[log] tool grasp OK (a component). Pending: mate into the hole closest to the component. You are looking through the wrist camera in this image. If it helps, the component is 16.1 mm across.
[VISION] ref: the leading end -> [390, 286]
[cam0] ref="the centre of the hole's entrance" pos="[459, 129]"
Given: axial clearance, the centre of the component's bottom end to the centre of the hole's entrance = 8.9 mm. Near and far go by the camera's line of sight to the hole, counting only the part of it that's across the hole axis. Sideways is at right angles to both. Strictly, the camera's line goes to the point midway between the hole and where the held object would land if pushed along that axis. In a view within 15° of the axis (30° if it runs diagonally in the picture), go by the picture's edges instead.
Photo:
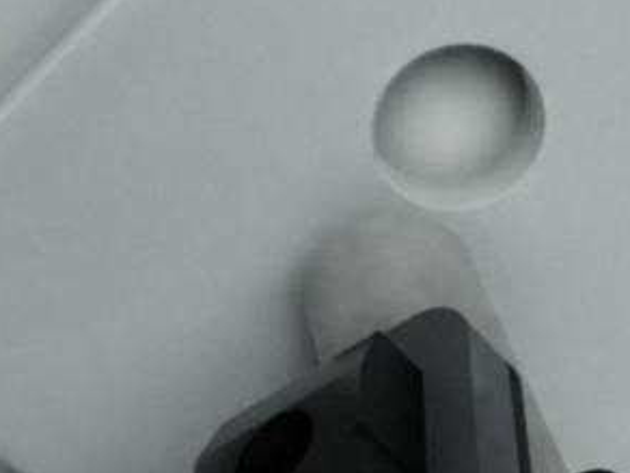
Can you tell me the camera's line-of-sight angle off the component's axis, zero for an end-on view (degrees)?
35 degrees
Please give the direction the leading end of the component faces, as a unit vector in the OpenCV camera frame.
[-0.25, -0.43, 0.87]
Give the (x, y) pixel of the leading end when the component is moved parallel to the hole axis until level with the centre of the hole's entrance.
[376, 245]
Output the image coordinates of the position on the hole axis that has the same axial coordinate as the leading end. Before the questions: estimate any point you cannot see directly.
[478, 164]
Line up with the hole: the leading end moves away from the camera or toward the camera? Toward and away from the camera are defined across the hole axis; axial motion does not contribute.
toward
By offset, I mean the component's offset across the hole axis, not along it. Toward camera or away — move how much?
7.9 mm toward the camera.
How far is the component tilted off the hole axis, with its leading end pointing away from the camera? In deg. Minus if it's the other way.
-6
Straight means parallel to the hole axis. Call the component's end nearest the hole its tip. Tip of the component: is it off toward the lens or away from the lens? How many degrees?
Toward the lens, 6°
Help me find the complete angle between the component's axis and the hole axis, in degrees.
6 degrees
